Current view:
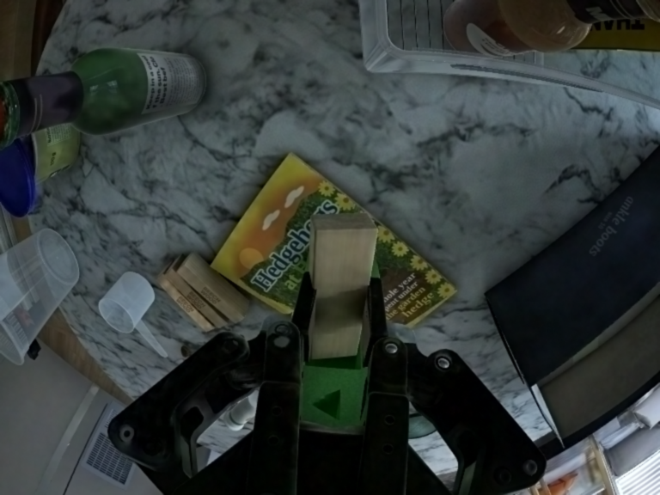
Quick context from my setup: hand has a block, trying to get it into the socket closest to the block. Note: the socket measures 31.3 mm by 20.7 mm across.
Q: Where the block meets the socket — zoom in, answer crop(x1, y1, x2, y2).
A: crop(170, 170, 440, 440)
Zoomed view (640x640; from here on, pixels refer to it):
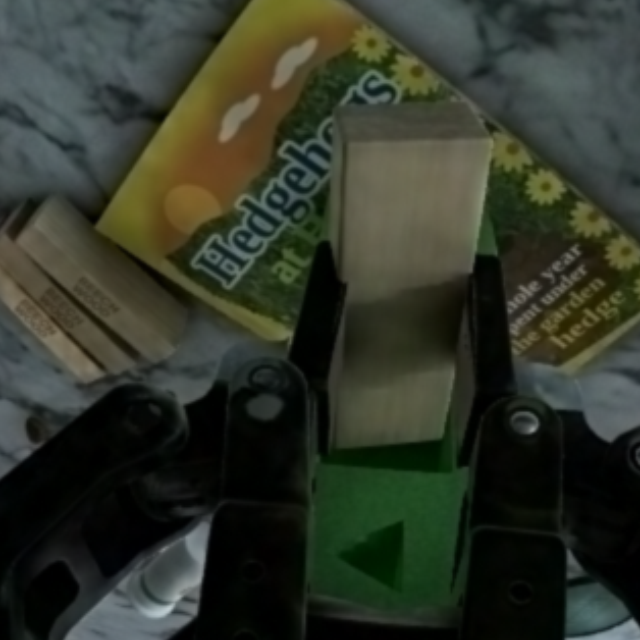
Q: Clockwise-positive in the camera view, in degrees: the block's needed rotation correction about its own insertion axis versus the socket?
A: 11.9°
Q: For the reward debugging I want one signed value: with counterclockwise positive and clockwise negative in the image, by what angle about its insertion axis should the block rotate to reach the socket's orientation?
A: -11.9°
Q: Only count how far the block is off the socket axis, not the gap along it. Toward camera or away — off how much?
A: 3.1 mm away from the camera.
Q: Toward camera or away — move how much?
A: 3.1 mm toward the camera.
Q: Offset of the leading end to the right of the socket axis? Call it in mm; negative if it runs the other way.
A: -0.4
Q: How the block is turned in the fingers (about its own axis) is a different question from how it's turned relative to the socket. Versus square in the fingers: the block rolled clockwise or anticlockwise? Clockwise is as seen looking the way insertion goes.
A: Anticlockwise
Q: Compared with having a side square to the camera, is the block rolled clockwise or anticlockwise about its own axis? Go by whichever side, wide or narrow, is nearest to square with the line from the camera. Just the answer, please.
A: Anticlockwise
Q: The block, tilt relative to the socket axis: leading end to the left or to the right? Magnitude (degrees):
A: Right, 1.1°
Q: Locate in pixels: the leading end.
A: [382, 422]
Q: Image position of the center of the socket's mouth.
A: [383, 434]
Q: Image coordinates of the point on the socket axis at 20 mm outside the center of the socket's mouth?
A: [389, 373]
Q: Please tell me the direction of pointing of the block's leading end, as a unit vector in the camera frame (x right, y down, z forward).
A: [-0.04, 0.87, 0.50]
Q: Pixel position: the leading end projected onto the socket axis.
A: [383, 433]
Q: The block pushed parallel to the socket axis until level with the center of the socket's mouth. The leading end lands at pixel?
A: [382, 424]
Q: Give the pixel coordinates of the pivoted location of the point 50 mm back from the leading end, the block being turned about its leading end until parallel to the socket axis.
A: [399, 246]
